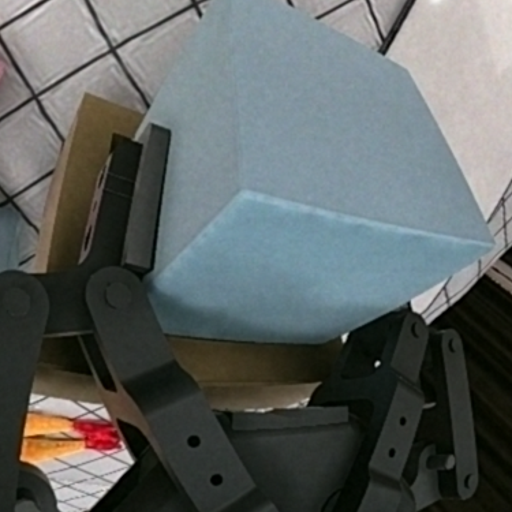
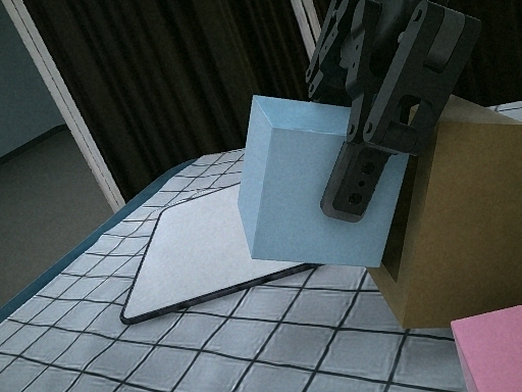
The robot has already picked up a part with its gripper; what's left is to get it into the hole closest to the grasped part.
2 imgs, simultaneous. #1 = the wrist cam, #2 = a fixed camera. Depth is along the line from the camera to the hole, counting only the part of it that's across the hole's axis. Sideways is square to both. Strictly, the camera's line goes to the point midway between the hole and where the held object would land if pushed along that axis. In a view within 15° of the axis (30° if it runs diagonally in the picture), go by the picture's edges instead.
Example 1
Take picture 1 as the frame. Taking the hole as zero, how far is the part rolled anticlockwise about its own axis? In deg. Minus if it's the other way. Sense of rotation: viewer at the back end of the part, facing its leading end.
-1.8
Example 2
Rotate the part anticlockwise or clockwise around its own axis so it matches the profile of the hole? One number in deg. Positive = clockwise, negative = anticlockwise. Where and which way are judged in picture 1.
-1.8
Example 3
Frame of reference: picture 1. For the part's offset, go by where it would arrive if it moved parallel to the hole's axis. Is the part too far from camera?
No
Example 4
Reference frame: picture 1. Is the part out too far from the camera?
No
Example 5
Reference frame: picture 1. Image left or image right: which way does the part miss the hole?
Image right
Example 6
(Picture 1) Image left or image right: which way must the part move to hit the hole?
Image left
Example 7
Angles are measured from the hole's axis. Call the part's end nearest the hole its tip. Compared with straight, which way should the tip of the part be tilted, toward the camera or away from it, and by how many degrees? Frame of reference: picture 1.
Toward the camera, 5.4°
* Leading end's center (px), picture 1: [222, 242]
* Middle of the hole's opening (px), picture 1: [206, 239]
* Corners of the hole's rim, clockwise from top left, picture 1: [112, 131], [274, 184], [315, 344], [92, 324]
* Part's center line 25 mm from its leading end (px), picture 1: [260, 205]
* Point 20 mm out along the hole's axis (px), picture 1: [235, 207]
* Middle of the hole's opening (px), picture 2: [383, 191]
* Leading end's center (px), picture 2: [373, 183]
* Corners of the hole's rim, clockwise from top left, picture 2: [372, 111], [420, 144], [396, 284], [356, 225]
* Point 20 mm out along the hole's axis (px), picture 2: [349, 191]
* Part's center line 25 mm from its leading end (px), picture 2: [332, 179]
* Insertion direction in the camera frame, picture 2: [0.99, 0.02, 0.12]
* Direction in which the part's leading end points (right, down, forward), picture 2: [0.98, 0.08, 0.19]
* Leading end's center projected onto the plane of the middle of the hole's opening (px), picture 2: [382, 183]
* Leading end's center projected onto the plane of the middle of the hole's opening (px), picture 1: [214, 249]
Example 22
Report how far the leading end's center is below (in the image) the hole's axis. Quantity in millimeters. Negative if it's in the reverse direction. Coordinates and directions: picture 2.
-4
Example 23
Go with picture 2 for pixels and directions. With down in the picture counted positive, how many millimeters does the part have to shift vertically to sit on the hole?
4 mm
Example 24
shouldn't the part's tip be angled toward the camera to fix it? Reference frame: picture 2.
yes
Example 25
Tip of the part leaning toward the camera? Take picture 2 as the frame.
No
